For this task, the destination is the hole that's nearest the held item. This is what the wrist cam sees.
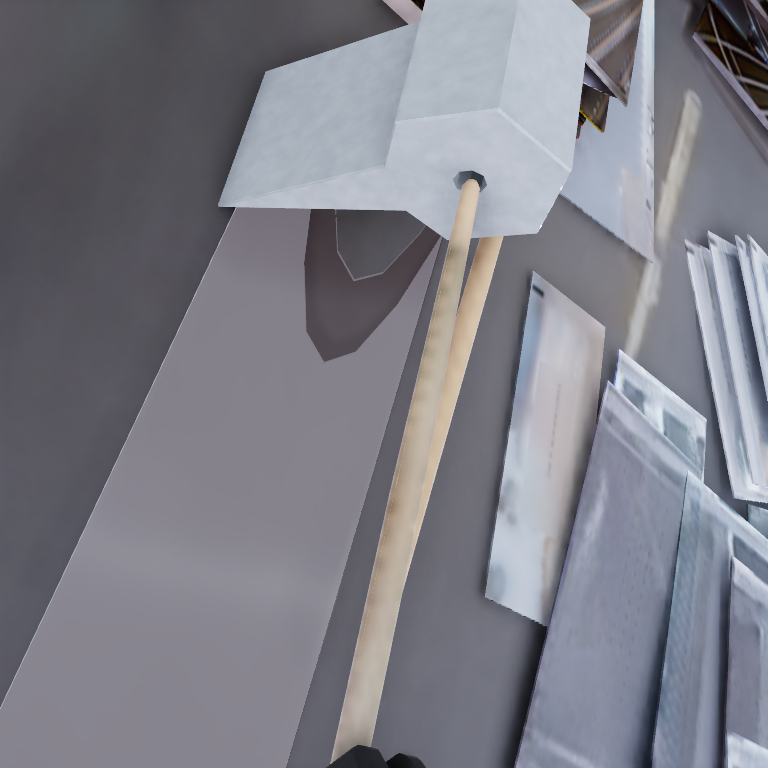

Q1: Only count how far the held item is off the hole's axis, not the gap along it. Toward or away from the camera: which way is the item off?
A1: Toward the camera

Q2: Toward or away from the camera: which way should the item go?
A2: Away from the camera

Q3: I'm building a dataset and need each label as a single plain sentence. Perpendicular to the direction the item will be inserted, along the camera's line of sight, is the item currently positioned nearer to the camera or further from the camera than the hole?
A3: It is positioned nearer to the camera.

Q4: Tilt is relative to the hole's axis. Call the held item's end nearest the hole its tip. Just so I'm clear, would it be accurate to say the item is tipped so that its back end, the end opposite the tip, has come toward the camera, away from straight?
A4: No

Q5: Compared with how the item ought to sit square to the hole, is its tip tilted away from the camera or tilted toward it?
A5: Toward it

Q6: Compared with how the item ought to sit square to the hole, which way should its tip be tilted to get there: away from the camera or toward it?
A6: Away from the camera
